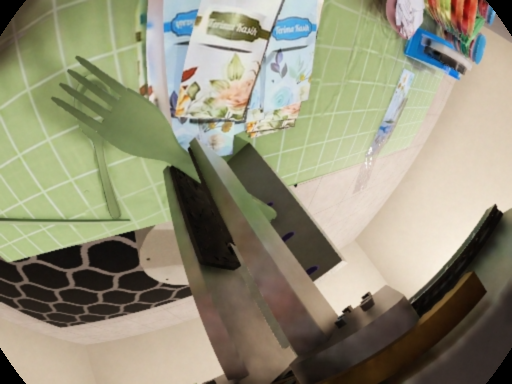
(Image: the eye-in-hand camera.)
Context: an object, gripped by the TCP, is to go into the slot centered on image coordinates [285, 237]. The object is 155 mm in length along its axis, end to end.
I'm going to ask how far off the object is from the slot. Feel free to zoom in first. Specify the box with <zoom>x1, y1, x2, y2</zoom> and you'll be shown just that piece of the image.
<zoom>250, 160, 350, 260</zoom>
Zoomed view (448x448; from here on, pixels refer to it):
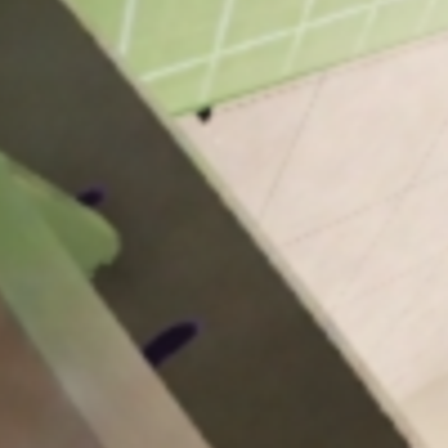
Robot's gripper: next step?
Tilt the object's tail end 3° toward the camera, pivoting on its leading end. Move the object 8.4 mm down in the image and 9.6 mm toward the camera. Then slide it straight in.
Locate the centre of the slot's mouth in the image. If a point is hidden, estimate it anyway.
[160, 348]
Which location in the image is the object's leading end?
[98, 265]
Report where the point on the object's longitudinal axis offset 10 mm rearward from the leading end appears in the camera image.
[71, 248]
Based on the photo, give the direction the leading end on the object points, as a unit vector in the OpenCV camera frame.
[0.51, 0.39, 0.77]
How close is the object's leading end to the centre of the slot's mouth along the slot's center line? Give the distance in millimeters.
18.5 mm
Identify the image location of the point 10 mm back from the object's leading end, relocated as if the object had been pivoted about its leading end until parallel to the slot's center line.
[73, 251]
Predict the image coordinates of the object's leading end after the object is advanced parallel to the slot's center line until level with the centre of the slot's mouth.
[139, 288]
